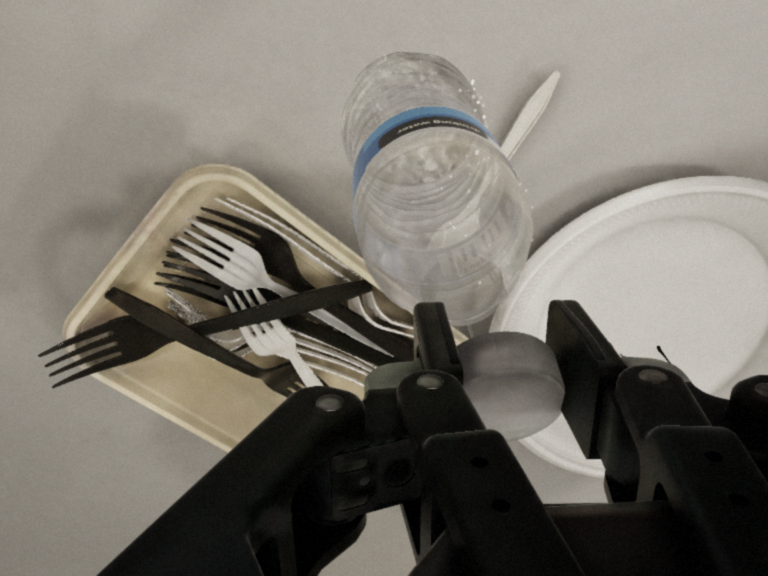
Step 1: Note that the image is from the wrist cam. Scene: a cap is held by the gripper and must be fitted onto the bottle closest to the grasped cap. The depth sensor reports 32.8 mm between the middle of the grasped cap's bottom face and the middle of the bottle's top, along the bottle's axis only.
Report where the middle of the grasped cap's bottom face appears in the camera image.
[495, 369]

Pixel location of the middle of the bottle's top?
[467, 306]

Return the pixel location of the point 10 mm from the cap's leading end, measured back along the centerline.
[502, 403]

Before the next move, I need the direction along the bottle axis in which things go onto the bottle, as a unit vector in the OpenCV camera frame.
[-0.06, -0.51, 0.86]

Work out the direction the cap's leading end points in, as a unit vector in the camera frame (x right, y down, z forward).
[-0.06, -0.70, 0.71]

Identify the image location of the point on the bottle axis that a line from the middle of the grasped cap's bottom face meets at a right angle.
[488, 377]

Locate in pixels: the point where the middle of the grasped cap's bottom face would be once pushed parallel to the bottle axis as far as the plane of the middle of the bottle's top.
[472, 300]

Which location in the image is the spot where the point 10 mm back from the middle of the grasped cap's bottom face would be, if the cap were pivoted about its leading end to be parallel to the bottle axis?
[503, 395]

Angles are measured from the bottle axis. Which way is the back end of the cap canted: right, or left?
It's canted left.

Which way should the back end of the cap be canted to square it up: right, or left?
It should be canted right.

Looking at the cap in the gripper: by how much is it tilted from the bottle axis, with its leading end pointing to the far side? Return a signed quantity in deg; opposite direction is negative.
-13

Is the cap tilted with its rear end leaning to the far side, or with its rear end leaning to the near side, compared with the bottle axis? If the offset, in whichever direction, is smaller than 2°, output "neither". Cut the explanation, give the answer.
far side

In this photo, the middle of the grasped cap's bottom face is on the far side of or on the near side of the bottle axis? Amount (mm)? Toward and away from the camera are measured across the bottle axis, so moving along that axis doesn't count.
near side, 2 mm

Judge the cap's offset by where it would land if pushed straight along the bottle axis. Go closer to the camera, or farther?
Farther.

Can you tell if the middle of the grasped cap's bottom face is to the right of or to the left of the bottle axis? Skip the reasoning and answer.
right

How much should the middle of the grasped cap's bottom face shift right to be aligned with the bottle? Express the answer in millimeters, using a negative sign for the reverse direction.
-2

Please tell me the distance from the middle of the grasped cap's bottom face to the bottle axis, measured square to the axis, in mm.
3 mm
